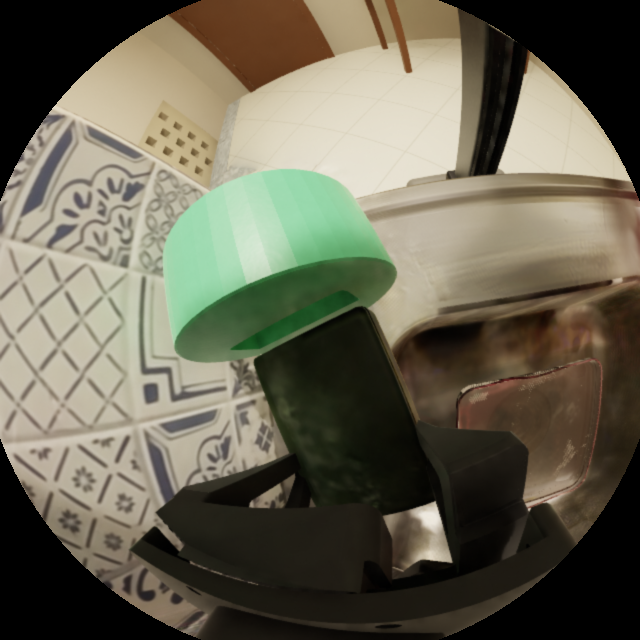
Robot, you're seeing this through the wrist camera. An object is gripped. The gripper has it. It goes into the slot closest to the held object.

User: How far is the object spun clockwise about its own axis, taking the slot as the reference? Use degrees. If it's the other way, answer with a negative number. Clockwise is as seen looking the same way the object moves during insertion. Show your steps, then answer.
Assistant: Across its leading end, its midline runs from (263, 356) to (365, 305)
Matched to the slot, that would run from (263, 356) to (365, 305)
So it's rolled about 0°
Answer: 0

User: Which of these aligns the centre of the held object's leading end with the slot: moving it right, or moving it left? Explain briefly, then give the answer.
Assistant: Leading end at (309, 333), slot at (291, 325)
Gap along the axis ≈ 8.2 mm
Pushed straight in, it lands at (303, 319)
Its miss has a component of 13.8 px right
Scale that way ≈ 1.86 px/mm
Offset = 13.8 / 1.86 = 7.4 mm
Answer: left
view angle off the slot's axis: 76°
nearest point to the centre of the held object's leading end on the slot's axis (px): (296, 339)
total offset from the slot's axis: 7.5 mm
